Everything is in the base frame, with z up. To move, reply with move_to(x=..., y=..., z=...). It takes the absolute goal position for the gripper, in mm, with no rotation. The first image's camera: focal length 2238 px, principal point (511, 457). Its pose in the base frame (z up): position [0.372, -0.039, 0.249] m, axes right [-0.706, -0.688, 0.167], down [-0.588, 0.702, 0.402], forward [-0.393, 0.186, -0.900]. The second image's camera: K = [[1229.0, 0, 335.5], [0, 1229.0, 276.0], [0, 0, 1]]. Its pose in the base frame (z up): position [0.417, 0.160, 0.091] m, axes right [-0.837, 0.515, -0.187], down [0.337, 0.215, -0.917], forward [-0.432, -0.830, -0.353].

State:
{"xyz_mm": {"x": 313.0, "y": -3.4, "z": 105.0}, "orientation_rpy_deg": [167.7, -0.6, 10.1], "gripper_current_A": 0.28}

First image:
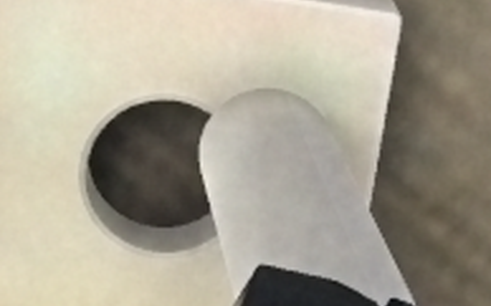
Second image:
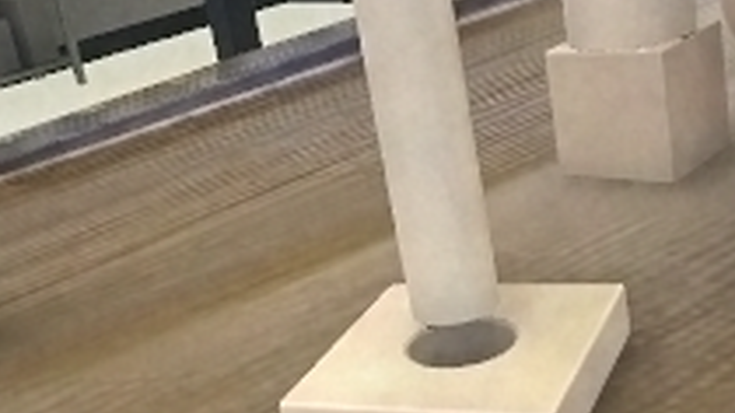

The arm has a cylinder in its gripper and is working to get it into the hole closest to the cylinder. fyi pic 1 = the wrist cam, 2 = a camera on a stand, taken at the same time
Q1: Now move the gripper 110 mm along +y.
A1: move_to(x=313.0, y=106.6, z=105.0)
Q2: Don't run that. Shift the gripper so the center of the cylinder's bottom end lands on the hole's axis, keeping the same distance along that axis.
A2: move_to(x=319.2, y=6.1, z=105.0)
